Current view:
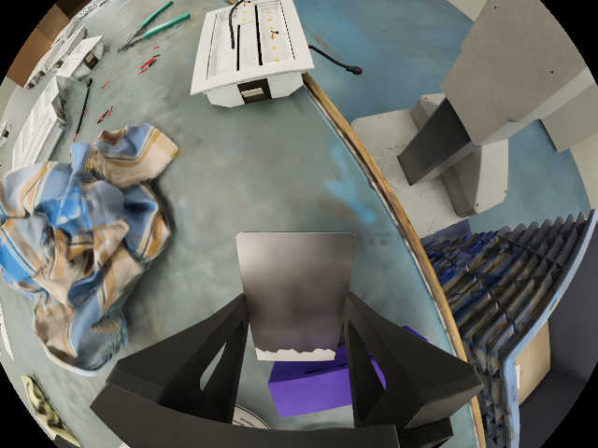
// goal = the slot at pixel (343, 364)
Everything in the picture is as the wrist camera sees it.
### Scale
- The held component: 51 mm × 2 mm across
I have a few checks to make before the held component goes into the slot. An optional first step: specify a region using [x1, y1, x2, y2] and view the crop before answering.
[150, 158, 440, 448]
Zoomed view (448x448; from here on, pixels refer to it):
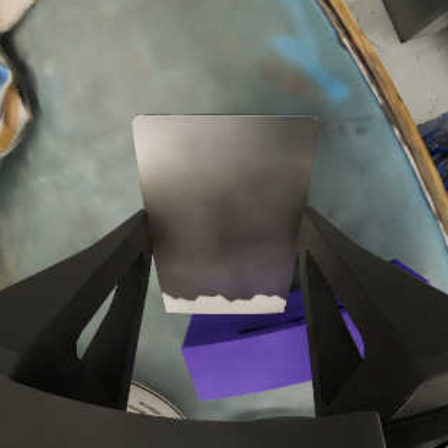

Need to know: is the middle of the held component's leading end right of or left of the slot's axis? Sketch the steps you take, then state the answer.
Leading end at (225, 312), slot at (299, 319)
Gap along the axis ≈ 9.8 mm
Pushed straight in, it lands at (230, 331)
Its miss has a component of 69.8 px left
Scale that way ≈ 2.36 px/mm
Offset = 69.8 / 2.36 = 29.6 mm
Final answer: left

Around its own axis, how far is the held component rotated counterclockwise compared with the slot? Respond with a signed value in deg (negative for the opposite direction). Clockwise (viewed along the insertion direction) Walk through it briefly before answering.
Across its leading end, its midline runs from (166, 310) to (283, 311)
Matched to the slot, that would run from (166, 311) to (283, 309)
So it's rolled about 1° clockwise
Final answer: -1

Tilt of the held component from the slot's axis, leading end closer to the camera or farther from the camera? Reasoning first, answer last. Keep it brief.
If it were straight, the held component would be seen about 65° from end-on
It's seen about 32° from end-on
Its rear end leans 65 - 32 = 33° closer to the camera, so its leading end points farther from the camera
Final answer: farther

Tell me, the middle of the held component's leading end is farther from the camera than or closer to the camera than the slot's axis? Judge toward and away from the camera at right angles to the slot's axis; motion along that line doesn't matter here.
farther

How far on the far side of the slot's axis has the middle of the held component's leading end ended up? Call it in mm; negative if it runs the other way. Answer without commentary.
4.5

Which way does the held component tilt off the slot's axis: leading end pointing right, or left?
left

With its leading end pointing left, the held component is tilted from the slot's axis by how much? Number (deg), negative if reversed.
11
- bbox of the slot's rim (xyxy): [238, 299, 359, 334]
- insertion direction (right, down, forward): [0.24, 0.96, -0.14]
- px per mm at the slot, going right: 2.4
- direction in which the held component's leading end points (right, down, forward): [-0.01, 0.92, 0.40]
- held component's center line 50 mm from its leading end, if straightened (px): (195, 203)
